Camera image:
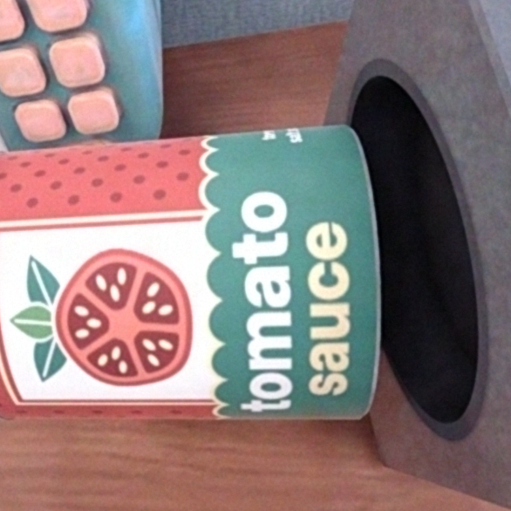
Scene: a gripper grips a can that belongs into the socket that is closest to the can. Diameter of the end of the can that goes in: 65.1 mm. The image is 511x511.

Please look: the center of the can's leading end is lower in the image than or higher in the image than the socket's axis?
lower
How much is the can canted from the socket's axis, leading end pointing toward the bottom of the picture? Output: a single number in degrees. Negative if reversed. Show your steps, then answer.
Leading end at [349, 271]
50 mm back along its center line: [133, 279]
If it were straight, that would be at [135, 310]
The difference has a component of 30.7 px toward the top of the picture
At about 4.17 px/mm, that's 30.7 / 4.17 = 7.4 mm
Its tail end leans asin(7.4 / 50) = 9° that way, so its leading end points toward the bottom of the picture
Final answer: 9
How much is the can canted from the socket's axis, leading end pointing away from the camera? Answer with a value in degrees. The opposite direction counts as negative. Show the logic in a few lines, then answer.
If it were straight, the can would be seen about 79° from end-on
It's seen about 81° from end-on
Its tail end leans 81 - 79 = 2° further from the camera, so its leading end points nearer to the camera
Final answer: -2
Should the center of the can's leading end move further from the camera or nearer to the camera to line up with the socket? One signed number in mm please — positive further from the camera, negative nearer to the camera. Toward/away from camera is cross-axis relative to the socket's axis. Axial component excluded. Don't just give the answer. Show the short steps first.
Leading end at [349, 271], socket at [397, 249]
Gap along the axis ≈ 6.9 mm
Pushed straight in, it lands at [380, 265]
Its miss has a component of 19.8 px further from the camera
Scale that way ≈ 1.3 px/mm
Offset = 19.8 / 1.3 = 15.2 mm
Final answer: -15.2
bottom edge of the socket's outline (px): [433, 419]
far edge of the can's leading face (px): [330, 274]
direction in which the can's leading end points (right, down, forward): [0.98, -0.04, -0.18]
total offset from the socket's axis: 15.5 mm
